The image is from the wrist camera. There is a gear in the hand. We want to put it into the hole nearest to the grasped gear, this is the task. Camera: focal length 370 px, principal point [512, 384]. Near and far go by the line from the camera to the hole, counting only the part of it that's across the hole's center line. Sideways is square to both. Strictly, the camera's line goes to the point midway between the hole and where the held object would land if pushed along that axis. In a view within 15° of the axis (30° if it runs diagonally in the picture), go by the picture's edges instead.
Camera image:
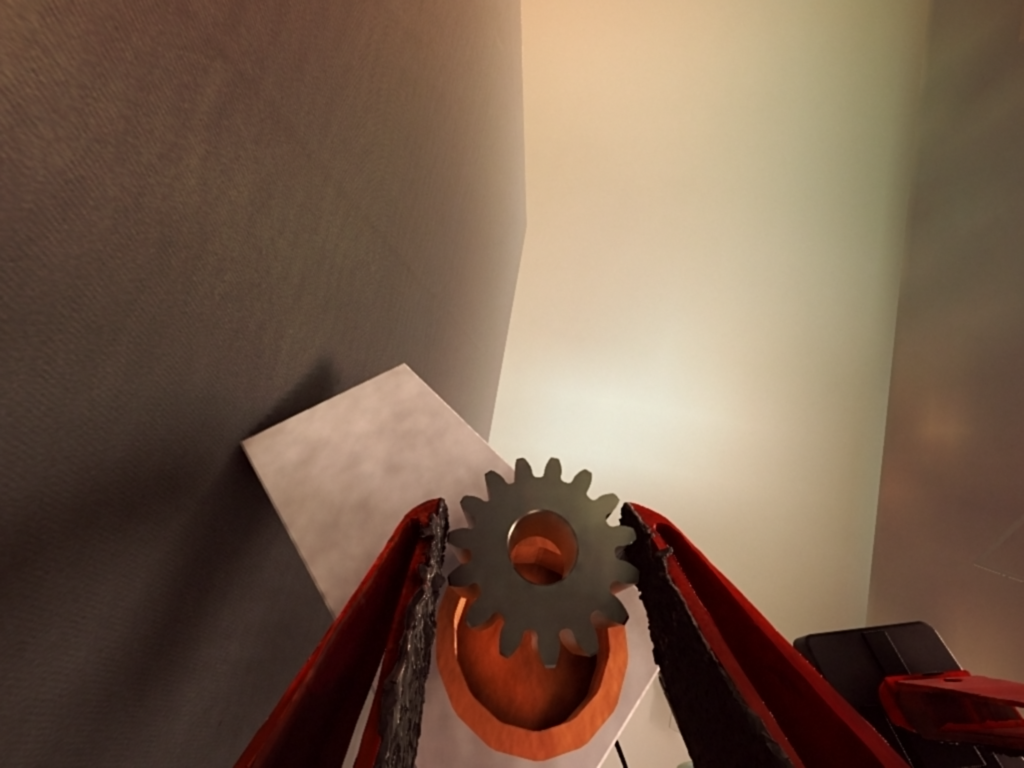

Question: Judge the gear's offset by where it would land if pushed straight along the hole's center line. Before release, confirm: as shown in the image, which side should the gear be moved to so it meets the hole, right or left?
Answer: Right
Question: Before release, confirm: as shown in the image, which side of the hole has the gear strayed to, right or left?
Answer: Left
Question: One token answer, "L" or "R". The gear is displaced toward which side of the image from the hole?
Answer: L
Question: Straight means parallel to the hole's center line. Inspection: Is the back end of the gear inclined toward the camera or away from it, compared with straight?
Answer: The back end is inclined 10° toward the camera.
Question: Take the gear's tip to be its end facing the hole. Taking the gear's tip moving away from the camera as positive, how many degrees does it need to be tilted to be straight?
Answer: -10°
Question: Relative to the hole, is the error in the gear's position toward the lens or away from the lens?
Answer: Away from the lens
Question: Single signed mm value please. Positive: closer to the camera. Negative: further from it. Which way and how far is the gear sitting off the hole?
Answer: -10
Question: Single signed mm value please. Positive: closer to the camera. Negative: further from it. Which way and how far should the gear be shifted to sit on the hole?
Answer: 10
